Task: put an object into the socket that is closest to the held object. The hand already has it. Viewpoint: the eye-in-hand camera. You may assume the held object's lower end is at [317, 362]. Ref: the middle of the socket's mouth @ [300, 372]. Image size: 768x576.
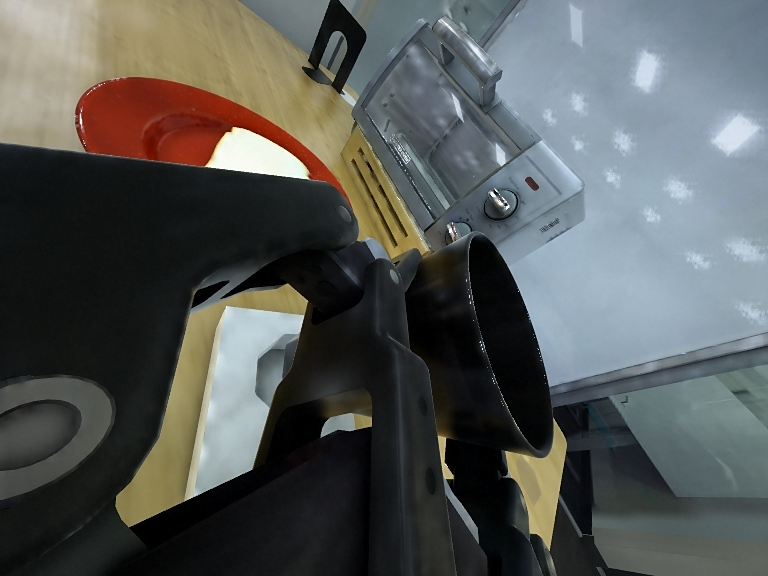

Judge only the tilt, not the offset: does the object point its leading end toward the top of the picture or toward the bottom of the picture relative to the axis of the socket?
up
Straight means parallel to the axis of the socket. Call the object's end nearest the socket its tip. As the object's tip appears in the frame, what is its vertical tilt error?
Tip tilted up
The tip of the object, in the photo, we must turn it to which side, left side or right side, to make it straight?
right
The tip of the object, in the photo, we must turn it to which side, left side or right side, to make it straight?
right
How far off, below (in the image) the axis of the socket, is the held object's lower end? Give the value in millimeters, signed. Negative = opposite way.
-6.2
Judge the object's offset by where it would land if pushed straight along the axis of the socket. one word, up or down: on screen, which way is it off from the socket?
up
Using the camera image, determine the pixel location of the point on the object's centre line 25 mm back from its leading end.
[338, 358]
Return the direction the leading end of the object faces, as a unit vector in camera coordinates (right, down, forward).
[-0.74, 0.29, 0.61]
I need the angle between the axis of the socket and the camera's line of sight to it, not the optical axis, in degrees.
26°
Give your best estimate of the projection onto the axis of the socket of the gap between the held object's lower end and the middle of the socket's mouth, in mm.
8.9 mm
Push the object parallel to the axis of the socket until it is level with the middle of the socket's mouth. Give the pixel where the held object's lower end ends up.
[312, 365]
